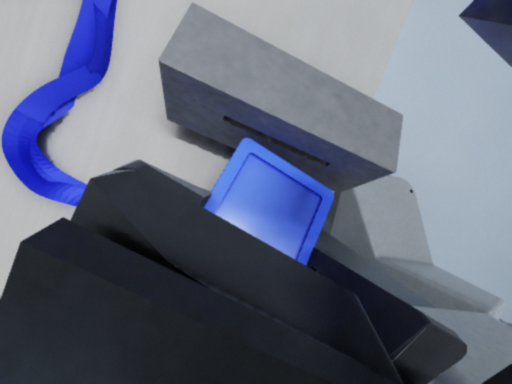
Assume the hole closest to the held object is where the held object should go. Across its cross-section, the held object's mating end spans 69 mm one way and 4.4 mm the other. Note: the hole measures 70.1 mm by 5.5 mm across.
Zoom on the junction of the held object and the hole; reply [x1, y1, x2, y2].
[170, 80, 390, 300]
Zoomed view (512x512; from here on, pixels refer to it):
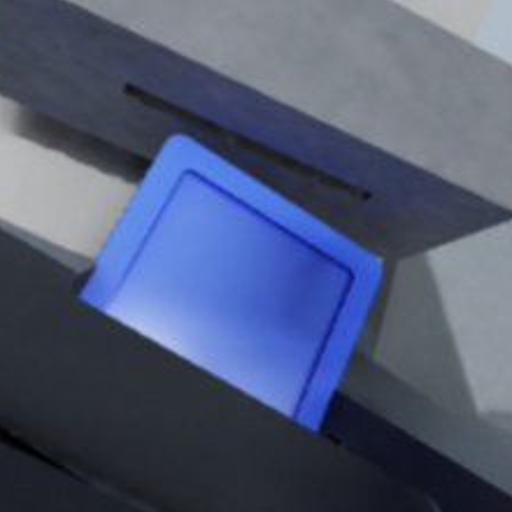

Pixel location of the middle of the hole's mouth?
[252, 146]

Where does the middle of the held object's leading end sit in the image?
[281, 199]

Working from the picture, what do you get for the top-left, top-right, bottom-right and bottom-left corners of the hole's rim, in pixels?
[126, 82], [374, 194], [362, 201], [122, 94]

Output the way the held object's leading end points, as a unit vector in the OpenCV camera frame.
[0.44, -0.84, 0.30]

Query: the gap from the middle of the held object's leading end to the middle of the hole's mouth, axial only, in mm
7.4 mm

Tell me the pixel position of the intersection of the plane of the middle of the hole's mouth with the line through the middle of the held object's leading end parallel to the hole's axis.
[288, 176]

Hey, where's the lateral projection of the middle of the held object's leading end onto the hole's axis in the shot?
[244, 170]

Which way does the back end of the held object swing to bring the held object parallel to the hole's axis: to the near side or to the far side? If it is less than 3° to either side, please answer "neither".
neither

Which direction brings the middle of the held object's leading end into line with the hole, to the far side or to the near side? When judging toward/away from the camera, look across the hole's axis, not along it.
near side

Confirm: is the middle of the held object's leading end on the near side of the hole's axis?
no

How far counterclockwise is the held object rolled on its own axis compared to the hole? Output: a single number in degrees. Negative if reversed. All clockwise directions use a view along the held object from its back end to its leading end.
-1

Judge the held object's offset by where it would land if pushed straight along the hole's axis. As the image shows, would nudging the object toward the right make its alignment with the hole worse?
Yes

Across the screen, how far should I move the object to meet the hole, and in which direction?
11.6 mm to the left

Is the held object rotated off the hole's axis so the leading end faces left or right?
right

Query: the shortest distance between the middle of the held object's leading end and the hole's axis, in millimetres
15.2 mm
